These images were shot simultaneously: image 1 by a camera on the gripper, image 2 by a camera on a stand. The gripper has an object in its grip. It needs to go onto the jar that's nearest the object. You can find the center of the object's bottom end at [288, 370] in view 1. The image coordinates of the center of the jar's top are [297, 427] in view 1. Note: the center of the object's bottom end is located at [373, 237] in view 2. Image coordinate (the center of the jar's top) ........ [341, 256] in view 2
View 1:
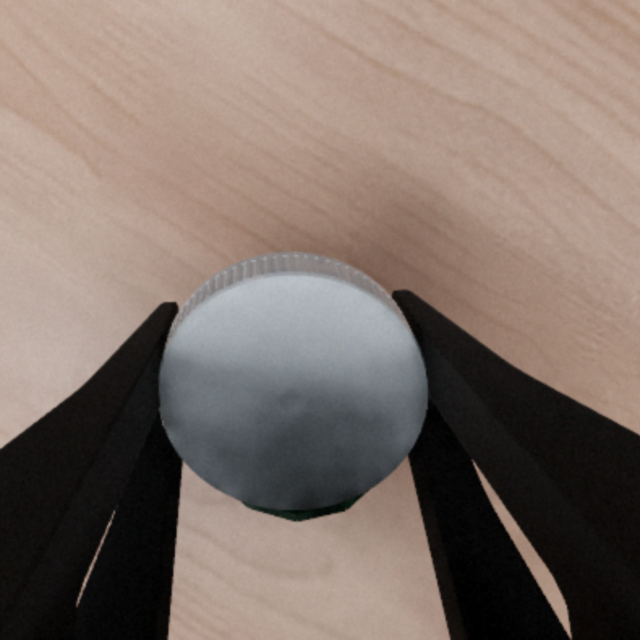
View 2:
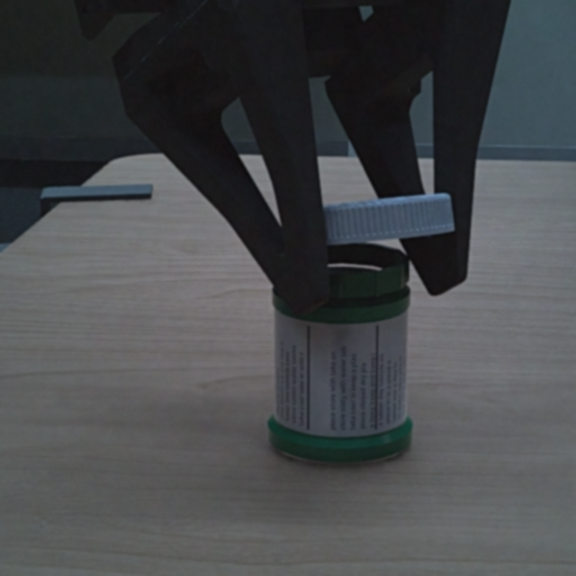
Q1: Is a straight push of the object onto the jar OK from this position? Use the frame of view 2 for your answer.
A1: Not yet. Tilt the object's back end 5.8° right and 11.6° toward the camera, pivoting on its leading end. Shift the object 8.2 mm left and 9.8 mm away from the camera. Then push it straight on.
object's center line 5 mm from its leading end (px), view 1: [289, 386]
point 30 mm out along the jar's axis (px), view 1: [316, 519]
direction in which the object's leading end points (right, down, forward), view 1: [0.06, -0.31, 0.95]
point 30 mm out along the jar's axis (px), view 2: [341, 143]
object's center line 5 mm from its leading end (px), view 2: [371, 218]
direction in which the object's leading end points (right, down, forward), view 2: [0.10, 0.99, 0.06]
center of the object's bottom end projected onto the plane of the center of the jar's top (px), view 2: [373, 266]
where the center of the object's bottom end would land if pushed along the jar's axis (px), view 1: [285, 358]

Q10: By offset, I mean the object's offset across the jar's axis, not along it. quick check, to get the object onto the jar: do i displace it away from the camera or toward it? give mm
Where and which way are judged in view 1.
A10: away from the camera, 12.8 mm

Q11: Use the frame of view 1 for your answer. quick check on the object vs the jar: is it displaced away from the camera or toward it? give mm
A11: toward the camera, 12.8 mm
